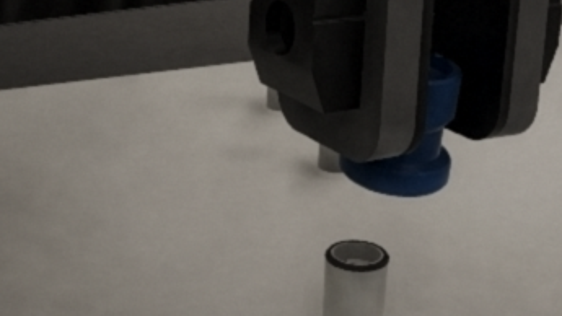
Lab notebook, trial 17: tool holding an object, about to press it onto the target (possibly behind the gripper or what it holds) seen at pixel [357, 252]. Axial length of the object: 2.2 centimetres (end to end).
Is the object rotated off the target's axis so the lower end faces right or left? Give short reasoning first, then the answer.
Lower end at [393, 172]
10 mm back along its center line: [404, 99]
If it were straight, that would be at [398, 97]
The difference has a component of 5.7 px right
At about 7.89 px/mm, that's 5.7 / 7.89 = 0.7 mm
Its upper end leans asin(0.7 / 10) = 4° that way, so its lower end points left
So: left

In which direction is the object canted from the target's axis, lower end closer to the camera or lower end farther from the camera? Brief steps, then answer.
If it were straight, the object would be seen about 69° from end-on
It's seen about 66° from end-on
Its upper end leans 69 - 66 = 3° closer to the camera, so its lower end points farther from the camera
So: farther

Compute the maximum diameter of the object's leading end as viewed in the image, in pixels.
111

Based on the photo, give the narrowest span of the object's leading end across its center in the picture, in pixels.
47

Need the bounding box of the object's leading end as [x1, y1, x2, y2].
[338, 148, 448, 198]

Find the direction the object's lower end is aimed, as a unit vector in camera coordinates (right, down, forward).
[-0.13, 0.97, 0.20]

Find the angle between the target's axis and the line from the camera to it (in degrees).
65

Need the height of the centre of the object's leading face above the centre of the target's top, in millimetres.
11.3

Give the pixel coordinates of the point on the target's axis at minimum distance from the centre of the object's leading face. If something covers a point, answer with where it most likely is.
[362, 169]

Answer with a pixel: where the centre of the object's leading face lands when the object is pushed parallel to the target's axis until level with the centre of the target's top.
[387, 256]
